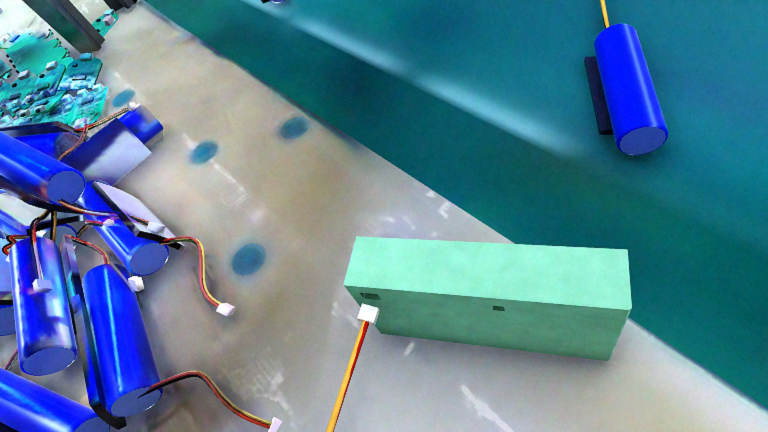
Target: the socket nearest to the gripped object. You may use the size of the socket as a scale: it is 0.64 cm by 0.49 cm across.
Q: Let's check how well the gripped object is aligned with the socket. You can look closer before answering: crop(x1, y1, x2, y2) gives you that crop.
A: crop(310, 260, 440, 390)
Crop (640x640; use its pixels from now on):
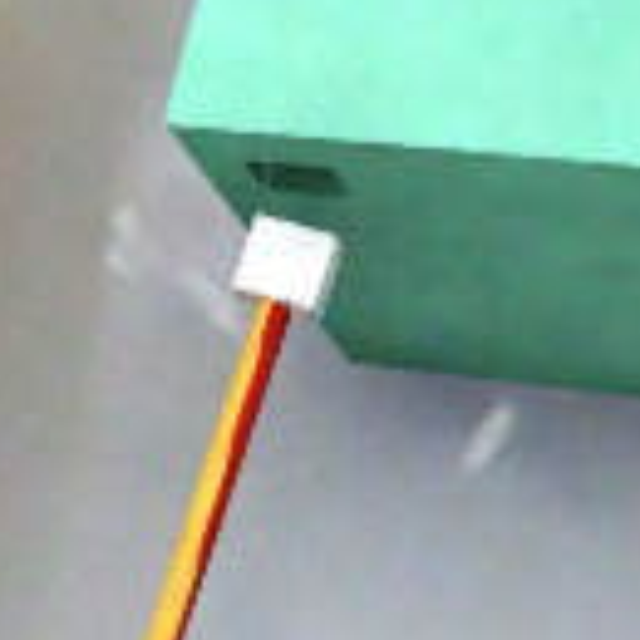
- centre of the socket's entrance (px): (298, 179)
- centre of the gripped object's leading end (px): (301, 231)
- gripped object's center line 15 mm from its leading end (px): (223, 448)
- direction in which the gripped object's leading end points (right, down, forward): [0.31, -0.81, 0.49]
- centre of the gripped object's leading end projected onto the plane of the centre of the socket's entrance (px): (309, 197)
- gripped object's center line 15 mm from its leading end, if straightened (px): (249, 455)

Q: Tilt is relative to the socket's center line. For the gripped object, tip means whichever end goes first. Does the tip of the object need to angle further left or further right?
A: Further left

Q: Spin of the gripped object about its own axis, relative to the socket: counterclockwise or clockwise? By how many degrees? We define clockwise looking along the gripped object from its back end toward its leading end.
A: clockwise, 9.7°

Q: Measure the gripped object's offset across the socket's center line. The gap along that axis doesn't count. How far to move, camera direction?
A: 2.8 mm toward the camera.

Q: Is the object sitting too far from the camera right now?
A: Yes

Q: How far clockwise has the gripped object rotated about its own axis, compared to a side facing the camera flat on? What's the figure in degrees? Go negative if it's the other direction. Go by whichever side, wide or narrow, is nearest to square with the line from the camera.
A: -13.8

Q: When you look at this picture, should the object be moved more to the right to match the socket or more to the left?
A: left

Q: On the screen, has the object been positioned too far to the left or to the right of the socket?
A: It has been positioned too far to the right.
